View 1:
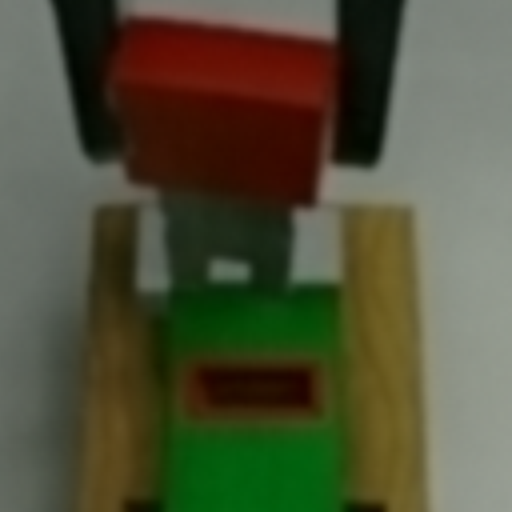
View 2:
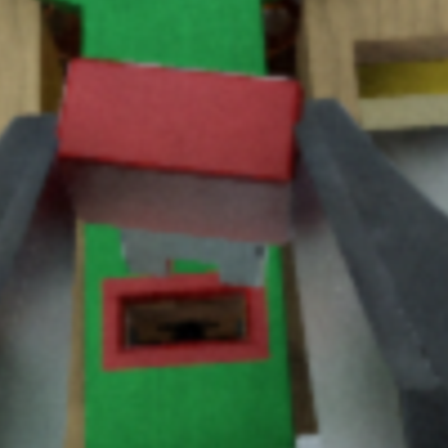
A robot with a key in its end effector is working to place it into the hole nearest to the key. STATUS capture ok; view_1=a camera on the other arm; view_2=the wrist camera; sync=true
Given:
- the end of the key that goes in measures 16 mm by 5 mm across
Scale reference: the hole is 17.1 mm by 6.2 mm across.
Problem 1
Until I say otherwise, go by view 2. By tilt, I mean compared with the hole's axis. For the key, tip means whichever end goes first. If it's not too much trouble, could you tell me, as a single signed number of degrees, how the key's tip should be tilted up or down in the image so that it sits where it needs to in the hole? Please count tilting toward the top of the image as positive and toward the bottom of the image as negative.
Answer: +3°

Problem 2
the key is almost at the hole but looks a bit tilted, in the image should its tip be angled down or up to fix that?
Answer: its tip should be angled up.

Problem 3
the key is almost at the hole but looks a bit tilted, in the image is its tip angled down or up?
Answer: its tip is angled down.

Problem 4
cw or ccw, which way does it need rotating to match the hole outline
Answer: ccw

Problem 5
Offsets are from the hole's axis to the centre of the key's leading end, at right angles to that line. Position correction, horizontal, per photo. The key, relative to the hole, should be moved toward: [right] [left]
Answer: Left

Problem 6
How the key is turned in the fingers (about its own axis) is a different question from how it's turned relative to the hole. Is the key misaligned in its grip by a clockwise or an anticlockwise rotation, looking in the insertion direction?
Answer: Clockwise
